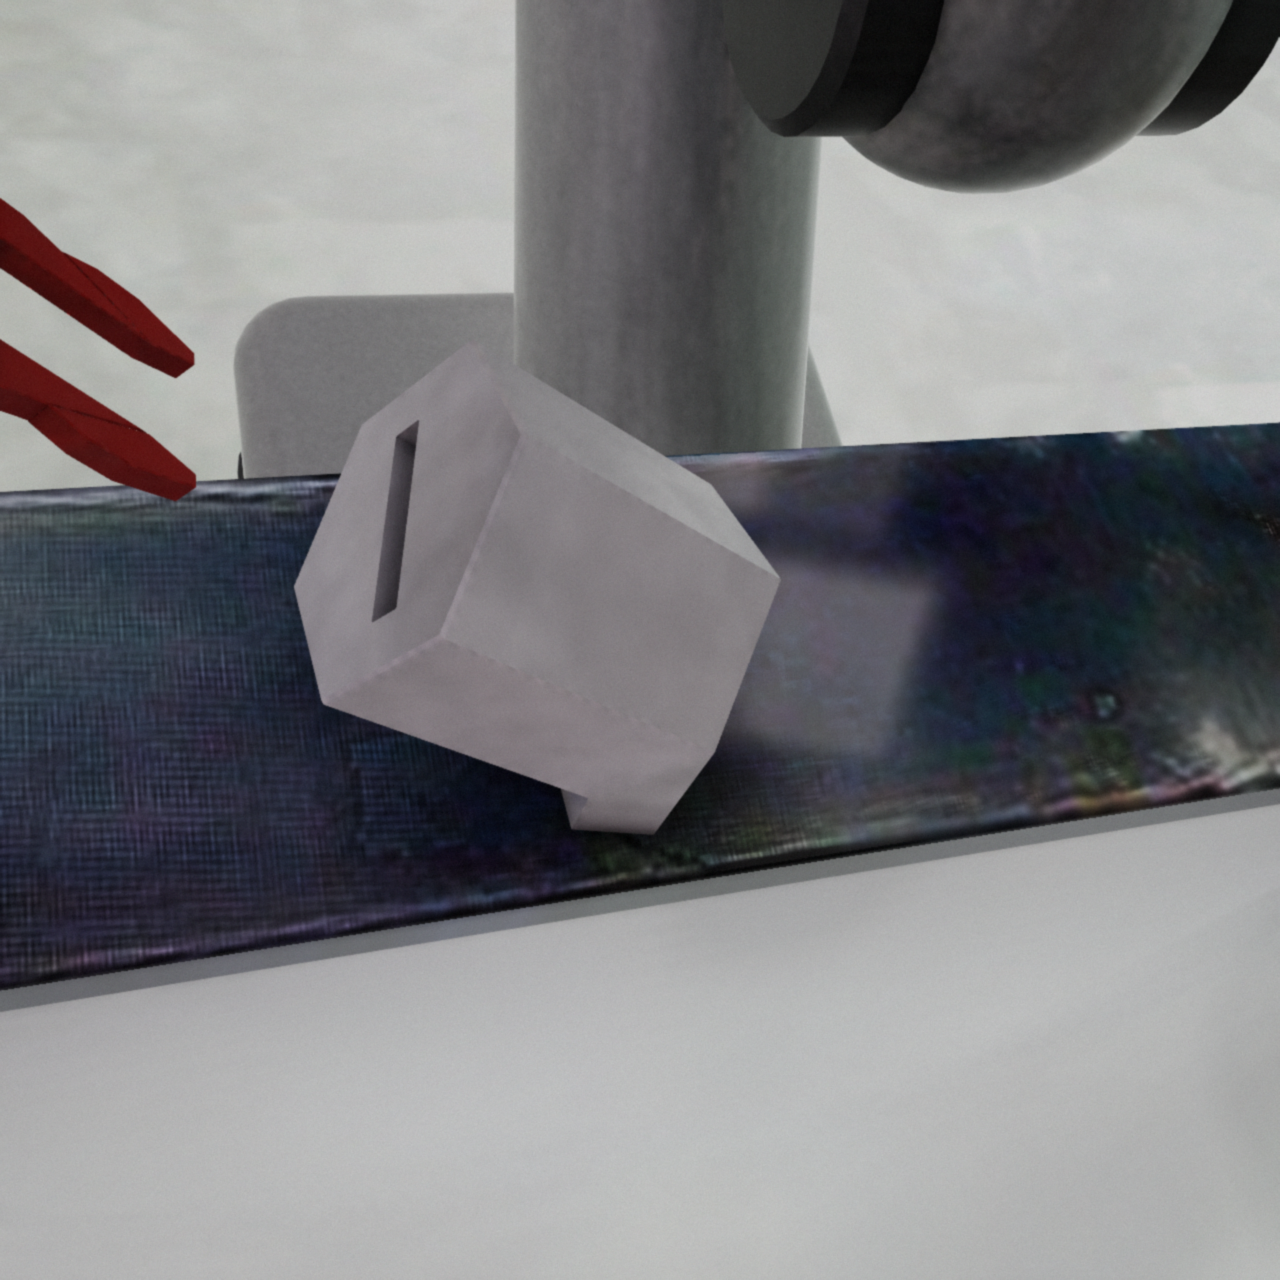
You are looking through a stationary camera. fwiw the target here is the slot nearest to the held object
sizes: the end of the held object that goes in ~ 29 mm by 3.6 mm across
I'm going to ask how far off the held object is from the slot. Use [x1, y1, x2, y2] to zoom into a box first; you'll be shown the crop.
[0, 170, 640, 810]
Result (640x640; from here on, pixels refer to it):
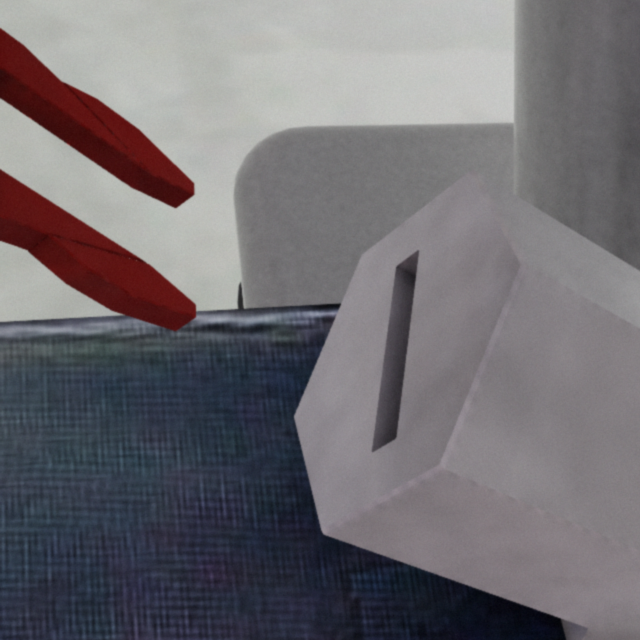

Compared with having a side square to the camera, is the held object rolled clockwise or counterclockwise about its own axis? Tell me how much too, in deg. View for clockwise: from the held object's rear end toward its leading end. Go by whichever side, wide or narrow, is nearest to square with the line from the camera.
36° clockwise

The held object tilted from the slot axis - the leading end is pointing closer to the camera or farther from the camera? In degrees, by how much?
12° farther

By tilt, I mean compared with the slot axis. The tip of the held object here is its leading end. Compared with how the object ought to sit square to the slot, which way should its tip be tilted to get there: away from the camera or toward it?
Toward it

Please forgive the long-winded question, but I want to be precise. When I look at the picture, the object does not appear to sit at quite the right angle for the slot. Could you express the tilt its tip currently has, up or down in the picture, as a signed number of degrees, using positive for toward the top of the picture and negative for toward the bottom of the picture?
-8°

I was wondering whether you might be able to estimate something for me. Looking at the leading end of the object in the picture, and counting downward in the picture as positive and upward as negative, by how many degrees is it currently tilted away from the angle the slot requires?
+8°

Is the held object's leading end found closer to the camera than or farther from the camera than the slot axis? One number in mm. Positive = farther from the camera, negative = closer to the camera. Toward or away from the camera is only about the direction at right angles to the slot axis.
0

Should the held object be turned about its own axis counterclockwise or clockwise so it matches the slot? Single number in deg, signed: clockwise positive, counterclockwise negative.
15

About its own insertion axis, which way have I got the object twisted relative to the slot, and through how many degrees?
Counterclockwise, through 15 degrees.

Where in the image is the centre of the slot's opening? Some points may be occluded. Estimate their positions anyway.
(396, 347)

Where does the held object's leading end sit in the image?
(186, 255)

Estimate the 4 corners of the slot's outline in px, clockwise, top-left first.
(396, 266), (419, 249), (396, 438), (371, 453)

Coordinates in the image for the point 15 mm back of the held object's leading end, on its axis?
(82, 186)

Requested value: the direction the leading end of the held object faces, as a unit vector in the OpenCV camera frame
[0.52, 0.40, 0.76]

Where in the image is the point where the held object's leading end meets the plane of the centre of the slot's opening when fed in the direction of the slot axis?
(394, 353)

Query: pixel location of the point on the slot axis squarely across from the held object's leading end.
(188, 248)

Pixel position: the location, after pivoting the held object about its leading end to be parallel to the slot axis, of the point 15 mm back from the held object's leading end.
(65, 198)

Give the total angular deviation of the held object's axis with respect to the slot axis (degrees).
14
